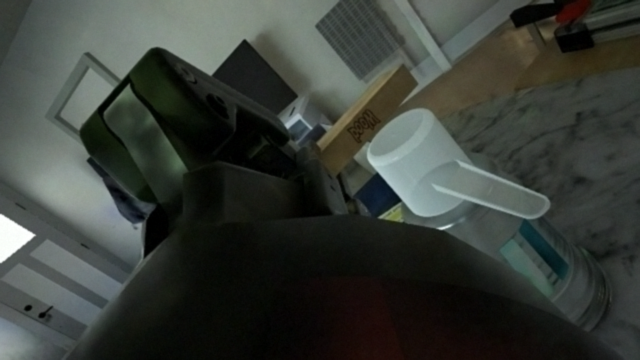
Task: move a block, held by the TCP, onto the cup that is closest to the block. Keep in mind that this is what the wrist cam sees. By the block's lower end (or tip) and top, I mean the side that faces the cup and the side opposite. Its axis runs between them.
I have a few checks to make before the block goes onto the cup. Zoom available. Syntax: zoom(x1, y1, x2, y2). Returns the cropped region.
zoom(280, 60, 460, 240)
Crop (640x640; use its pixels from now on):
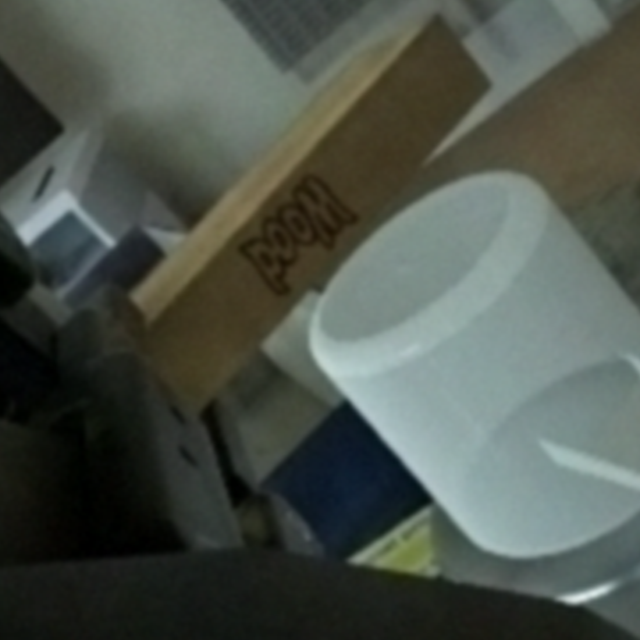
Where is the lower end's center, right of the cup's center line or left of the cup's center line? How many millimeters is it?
left, 12.4 mm
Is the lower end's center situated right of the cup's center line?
no
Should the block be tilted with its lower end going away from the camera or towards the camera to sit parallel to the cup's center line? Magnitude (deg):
away, 4°
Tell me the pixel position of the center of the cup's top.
(409, 258)
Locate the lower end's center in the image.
(306, 260)
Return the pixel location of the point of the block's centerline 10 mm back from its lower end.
(265, 213)
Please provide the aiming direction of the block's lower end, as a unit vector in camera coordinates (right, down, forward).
[0.68, 0.68, 0.28]
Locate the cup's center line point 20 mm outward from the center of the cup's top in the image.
(334, 167)
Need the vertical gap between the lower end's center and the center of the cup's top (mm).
12.3 mm
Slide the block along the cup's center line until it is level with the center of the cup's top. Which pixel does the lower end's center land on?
(353, 313)
